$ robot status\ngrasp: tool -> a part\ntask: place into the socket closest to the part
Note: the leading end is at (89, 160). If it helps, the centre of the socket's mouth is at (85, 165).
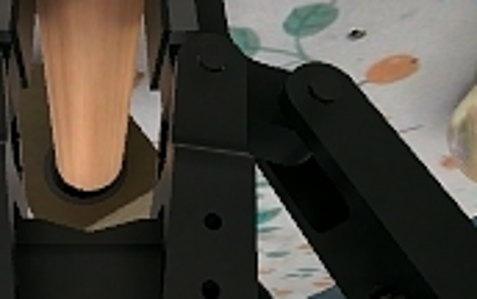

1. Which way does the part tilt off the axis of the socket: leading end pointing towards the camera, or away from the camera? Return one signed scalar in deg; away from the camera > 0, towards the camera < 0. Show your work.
If it were straight, the part would be seen about 27° from end-on
It's seen about 26° from end-on
Its tail end leans 27 - 26 = 1° towards the camera, so its leading end points away from the camera
=> 1

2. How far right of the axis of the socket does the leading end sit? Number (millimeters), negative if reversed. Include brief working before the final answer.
Leading end at (89, 160), socket at (85, 165)
Gap along the axis ≈ 4.0 mm
Pushed straight in, it lands at (89, 164)
Its miss has a component of 4.5 px right
Scale that way ≈ 2.43 px/mm
Offset = 4.5 / 2.43 = 1.9 mm
=> 1.9

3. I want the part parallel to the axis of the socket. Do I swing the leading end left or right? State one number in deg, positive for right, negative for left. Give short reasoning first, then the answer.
Leading end at (89, 160)
50 mm back along its center line: (89, 92)
If it were straight, that would be at (83, 89)
The difference has a component of 5.3 px right
At about 3.1 px/mm, that's 5.3 / 3.1 = 1.7 mm
Its tail end leans asin(1.7 / 50) = 2° that way, so its leading end points left
=> 2

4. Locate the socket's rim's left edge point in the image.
(49, 168)

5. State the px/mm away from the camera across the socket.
2.2

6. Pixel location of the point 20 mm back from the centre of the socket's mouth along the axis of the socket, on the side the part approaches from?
(82, 141)

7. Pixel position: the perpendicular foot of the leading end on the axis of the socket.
(84, 161)
